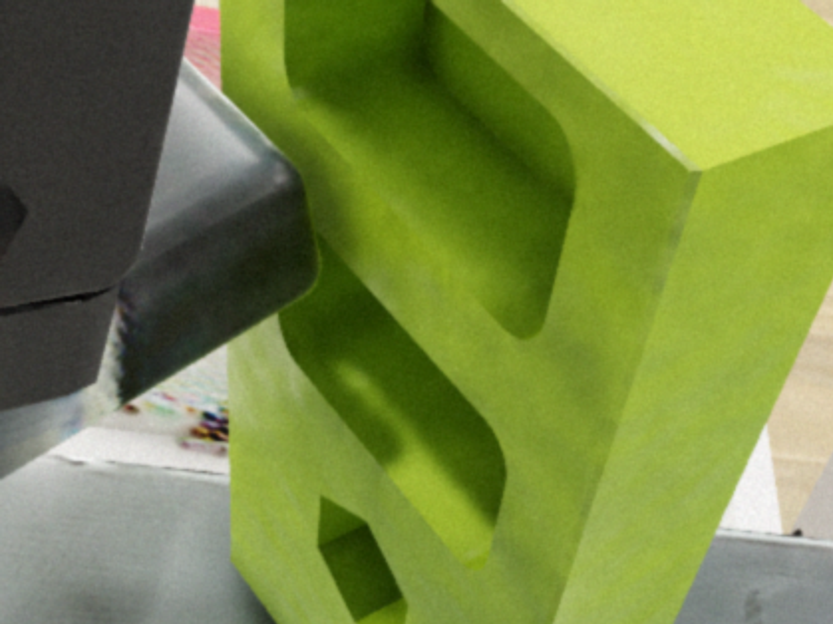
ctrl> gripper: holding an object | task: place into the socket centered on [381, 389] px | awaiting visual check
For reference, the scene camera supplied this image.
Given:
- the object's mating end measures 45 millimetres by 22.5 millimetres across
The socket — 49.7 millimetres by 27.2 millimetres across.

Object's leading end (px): [222, 127]
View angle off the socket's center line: 65°
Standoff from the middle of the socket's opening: 3.1 mm
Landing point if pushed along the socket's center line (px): [245, 121]
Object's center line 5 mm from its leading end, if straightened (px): [185, 136]

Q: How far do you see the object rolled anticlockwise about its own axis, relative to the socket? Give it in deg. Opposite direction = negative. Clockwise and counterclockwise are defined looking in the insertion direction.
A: -2

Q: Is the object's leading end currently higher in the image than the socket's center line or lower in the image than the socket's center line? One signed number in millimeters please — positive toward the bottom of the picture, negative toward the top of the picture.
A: -36.8

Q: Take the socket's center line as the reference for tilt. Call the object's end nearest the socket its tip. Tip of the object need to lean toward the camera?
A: No

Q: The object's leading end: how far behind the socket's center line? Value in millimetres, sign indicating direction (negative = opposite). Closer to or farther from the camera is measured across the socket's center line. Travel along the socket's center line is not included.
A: 9.9

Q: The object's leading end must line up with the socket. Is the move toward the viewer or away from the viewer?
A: Toward

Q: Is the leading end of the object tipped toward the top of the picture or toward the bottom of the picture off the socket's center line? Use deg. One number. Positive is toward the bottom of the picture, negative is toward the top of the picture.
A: -12

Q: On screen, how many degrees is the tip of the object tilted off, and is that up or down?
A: 12°, up
